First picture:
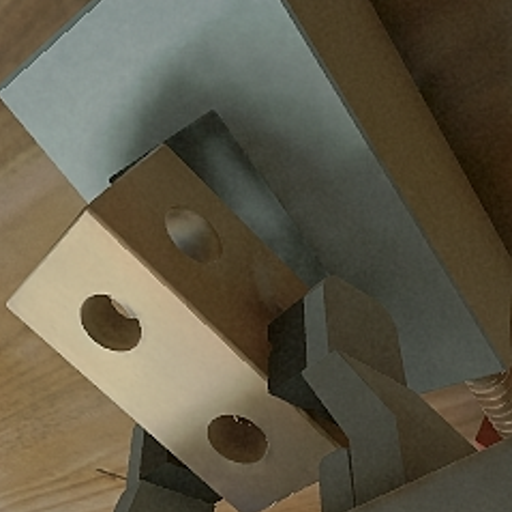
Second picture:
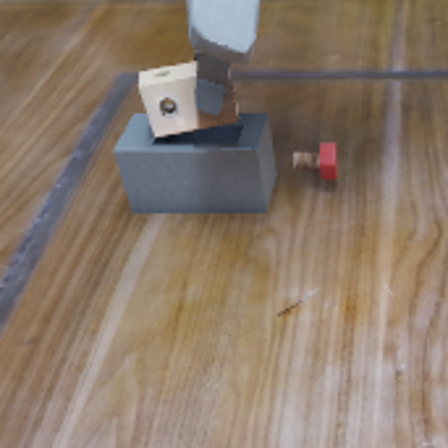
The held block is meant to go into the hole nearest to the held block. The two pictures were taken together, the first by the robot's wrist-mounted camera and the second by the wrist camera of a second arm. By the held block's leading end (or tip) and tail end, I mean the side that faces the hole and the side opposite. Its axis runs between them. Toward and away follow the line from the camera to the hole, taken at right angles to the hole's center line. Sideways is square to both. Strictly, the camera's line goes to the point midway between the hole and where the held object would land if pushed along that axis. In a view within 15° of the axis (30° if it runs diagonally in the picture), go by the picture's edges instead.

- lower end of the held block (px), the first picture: (231, 295)
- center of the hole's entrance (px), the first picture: (247, 266)
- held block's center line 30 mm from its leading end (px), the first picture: (175, 383)
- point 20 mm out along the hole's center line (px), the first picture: (216, 323)
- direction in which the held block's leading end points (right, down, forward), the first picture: [0.31, -0.56, 0.77]
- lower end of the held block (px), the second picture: (196, 122)
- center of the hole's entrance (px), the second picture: (198, 134)
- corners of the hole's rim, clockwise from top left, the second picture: (161, 125), (243, 125), (236, 143), (152, 144)
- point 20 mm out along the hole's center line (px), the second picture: (191, 101)
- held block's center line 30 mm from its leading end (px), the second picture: (182, 70)
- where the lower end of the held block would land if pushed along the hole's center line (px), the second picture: (199, 135)
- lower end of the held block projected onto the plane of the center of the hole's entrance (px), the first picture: (243, 273)

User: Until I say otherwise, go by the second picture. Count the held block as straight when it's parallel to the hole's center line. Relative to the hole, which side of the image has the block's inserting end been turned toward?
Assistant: Right

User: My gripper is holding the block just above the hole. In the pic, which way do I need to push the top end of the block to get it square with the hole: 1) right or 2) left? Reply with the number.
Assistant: 1

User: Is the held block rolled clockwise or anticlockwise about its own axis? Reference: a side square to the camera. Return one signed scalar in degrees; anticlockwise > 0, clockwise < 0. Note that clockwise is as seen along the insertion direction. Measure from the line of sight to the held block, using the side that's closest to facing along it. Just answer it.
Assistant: -4.6

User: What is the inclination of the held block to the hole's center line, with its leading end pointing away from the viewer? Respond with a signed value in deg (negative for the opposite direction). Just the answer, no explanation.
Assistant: -3.5

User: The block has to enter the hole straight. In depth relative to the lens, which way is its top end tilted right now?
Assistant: Away from the lens

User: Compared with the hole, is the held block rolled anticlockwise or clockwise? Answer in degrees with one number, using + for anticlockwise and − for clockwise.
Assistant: 12.9

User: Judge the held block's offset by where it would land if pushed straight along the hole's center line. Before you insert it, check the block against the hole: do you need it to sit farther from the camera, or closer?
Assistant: Farther

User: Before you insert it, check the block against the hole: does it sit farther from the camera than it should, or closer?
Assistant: Closer

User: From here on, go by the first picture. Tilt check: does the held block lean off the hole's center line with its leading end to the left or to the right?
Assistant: right

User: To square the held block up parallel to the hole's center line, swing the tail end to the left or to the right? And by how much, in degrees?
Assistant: right, 2.9 degrees

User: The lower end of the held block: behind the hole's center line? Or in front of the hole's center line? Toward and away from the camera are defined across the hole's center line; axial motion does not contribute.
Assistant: behind

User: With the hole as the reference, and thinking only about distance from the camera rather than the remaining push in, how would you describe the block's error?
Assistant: Further from the camera than the target
